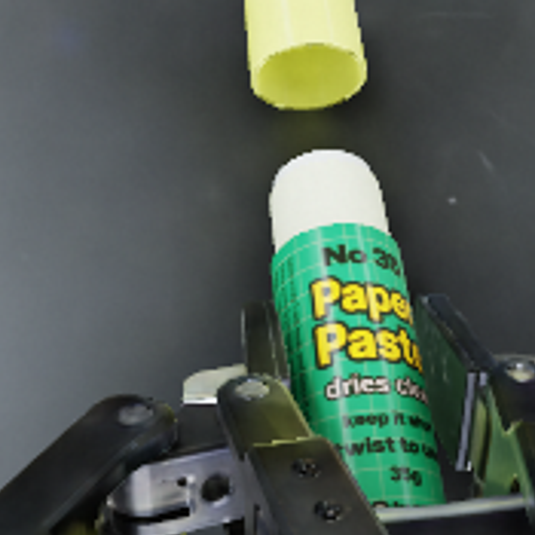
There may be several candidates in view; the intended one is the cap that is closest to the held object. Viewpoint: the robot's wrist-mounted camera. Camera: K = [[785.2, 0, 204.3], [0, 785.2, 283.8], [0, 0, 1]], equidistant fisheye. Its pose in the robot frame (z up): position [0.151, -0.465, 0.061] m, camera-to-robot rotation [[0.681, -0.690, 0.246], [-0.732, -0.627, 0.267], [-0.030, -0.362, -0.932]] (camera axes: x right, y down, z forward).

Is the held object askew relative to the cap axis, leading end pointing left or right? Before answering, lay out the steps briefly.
Leading end at x=322, y=183
50 mm back along its center line: x=349, y=360
If it were straight, that would be at x=342, y=379
The difference has a component of 8.6 px right
At about 4.55 px/mm, that's 8.6 / 4.55 = 1.9 mm
Its back end leans asin(1.9 / 50) = 2° that way, so its leading end points left
Answer: Left
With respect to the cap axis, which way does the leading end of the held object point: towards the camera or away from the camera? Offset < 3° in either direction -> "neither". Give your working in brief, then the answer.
If it were straight, the held object would be seen about 62° from end-on
It's seen about 49° from end-on
Its back end leans 62 - 49 = 13° towards the camera, so its leading end points away from the camera
Answer: Away
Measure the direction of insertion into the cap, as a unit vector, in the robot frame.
[0.71, 0.71, 0.00]
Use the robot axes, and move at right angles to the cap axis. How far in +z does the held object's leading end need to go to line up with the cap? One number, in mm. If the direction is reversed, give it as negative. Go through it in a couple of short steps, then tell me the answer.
Move right ≈ -0.3 mm, along [0.70, -0.70, 0.16]
Move away from the camera ≈ -3.7 mm, along [0.11, -0.11, -0.99]
z: -0.3 × 0.16 + -3.7 × -0.99 = 3.6 mm
Answer: +3.6
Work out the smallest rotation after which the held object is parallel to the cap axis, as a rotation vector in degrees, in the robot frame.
[9, -9, 0]
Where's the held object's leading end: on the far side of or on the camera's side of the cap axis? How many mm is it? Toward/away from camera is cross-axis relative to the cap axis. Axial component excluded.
3.7 mm to the far side
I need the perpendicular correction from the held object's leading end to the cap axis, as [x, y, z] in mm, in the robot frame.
[-0.6, 0.6, 3.6]
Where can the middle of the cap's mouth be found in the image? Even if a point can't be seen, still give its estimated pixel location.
x=309, y=78
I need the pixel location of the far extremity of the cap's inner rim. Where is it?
x=312, y=107
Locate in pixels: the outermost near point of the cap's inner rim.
x=304, y=46
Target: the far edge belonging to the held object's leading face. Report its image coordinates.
x=326, y=213
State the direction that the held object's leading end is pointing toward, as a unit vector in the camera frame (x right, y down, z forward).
[-0.03, -0.82, 0.56]
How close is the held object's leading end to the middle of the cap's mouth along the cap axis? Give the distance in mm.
29.4 mm
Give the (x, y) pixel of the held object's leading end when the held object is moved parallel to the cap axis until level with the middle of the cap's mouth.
x=311, y=86
